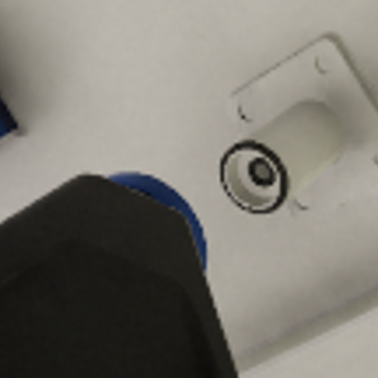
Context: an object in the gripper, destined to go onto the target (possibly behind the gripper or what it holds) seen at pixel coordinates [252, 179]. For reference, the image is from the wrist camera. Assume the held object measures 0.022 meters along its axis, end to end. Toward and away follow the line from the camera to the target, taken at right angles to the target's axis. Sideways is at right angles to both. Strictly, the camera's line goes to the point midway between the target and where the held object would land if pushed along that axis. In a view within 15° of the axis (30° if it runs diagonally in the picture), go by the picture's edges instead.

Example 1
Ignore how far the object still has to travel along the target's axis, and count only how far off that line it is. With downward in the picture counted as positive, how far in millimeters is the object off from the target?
-1.5 mm
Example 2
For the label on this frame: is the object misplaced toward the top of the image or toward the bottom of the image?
Top
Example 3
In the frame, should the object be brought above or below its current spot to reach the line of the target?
Below
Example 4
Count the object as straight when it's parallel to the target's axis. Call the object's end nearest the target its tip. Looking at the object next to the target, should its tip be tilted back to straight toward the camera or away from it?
Its tip should be tilted back toward the camera.
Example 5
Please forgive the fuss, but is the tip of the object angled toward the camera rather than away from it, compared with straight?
No
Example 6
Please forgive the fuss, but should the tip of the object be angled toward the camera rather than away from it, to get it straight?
Yes
